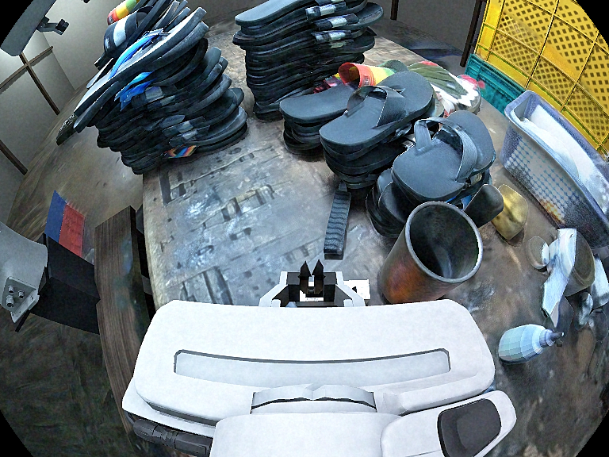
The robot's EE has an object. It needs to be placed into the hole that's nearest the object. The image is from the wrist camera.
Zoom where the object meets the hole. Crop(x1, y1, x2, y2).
crop(260, 240, 360, 340)
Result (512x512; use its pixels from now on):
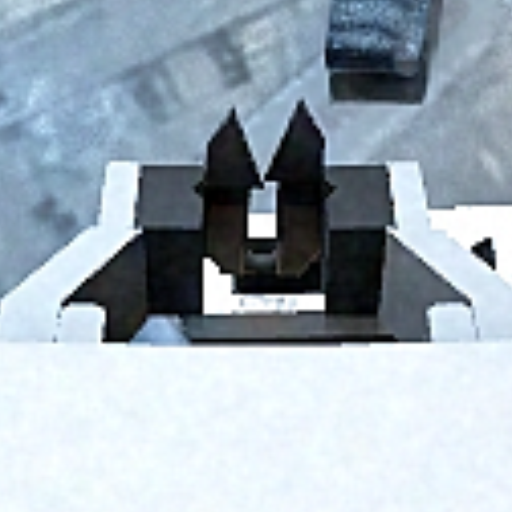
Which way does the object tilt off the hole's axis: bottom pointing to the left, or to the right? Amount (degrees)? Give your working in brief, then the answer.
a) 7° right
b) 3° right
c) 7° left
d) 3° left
Bottom at (259, 265)
50 mm back along its center line: (262, 210)
If it were straight, that would be at (246, 193)
The difference has a component of 16.0 px to the right
At about 6.05 px/mm, that's 16.0 / 6.05 = 2.6 mm
Its tail end leans asin(2.6 / 50) = 3° that way, so its bottom points to the left
Answer: d
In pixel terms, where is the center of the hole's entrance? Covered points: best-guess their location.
(288, 264)
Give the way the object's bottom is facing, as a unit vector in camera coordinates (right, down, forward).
[0.02, 0.43, 0.90]
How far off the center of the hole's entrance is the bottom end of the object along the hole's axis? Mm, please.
Hard to tell when looking along the axis: probably 0 to 14 mm. A look from the side would settle it.
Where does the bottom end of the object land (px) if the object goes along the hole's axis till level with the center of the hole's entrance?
(261, 274)
